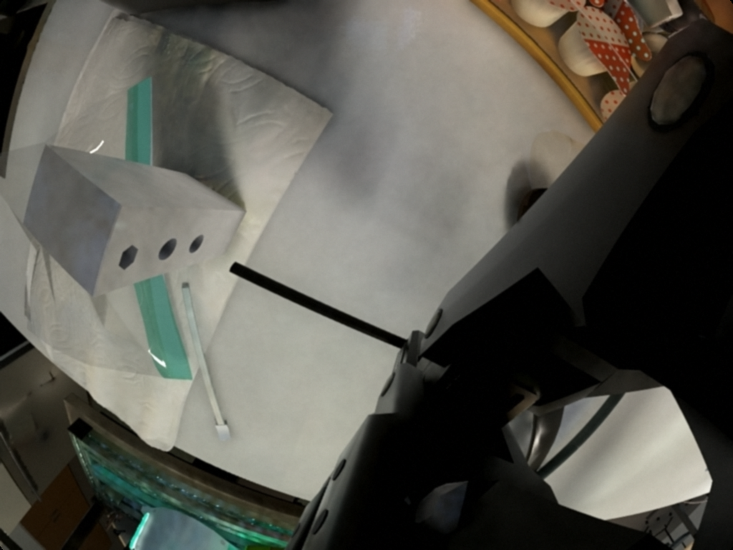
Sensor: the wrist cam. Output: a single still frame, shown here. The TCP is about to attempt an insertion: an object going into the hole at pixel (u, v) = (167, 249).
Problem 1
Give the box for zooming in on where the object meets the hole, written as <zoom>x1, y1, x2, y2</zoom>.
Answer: <zoom>90, 160, 320, 390</zoom>
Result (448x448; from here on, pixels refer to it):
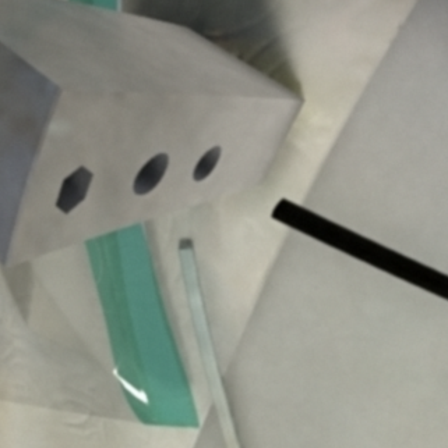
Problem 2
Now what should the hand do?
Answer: Swing the object's rear end 6° down in the image, pivoting on its leading end. Shift the object 6.9 mm down in the image and 2.2 mm toward the camera. Then guide it straight in.
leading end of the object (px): (277, 208)
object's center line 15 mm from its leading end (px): (359, 247)
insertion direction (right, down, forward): [-0.85, -0.51, -0.12]
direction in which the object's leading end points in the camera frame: [-0.89, -0.42, -0.15]
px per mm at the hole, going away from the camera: 2.6
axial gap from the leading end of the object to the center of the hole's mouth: 21.9 mm
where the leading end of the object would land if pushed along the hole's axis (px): (177, 142)
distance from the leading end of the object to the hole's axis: 7.2 mm
